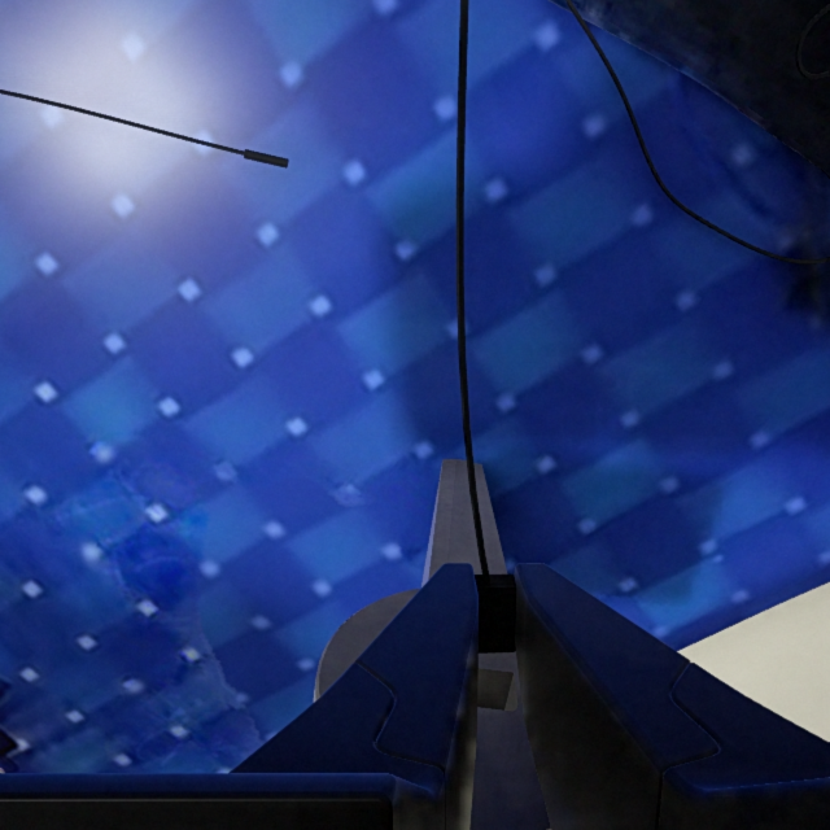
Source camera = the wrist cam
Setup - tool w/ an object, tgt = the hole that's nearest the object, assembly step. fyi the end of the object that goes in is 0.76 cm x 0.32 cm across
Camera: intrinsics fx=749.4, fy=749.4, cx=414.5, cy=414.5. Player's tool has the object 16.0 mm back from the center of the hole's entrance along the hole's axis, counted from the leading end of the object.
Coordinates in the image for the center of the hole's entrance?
(476, 686)
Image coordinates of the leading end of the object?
(492, 647)
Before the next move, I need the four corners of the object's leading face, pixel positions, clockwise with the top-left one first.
(467, 641), (515, 640), (519, 654), (469, 655)
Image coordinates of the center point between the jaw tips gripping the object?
(485, 599)
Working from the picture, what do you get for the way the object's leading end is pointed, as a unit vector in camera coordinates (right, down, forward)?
[0.02, 0.94, 0.33]
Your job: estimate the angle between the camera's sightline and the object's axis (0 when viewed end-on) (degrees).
53
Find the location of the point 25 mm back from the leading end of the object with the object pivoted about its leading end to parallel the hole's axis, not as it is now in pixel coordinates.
(527, 497)
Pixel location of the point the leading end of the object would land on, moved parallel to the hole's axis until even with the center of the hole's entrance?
(474, 729)
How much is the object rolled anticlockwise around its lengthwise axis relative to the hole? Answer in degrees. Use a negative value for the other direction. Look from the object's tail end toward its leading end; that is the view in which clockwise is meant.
2
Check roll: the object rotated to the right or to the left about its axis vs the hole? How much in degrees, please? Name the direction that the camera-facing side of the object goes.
2 deg right
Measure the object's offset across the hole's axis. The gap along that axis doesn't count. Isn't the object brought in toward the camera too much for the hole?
Yes
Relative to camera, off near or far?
Near
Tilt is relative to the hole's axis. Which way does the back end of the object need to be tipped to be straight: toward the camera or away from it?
The back end needs to be tipped toward the camera.
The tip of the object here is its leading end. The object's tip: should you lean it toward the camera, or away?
away
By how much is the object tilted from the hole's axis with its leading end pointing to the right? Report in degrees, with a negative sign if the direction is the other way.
10
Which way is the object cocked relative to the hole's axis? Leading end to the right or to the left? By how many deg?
10 deg right
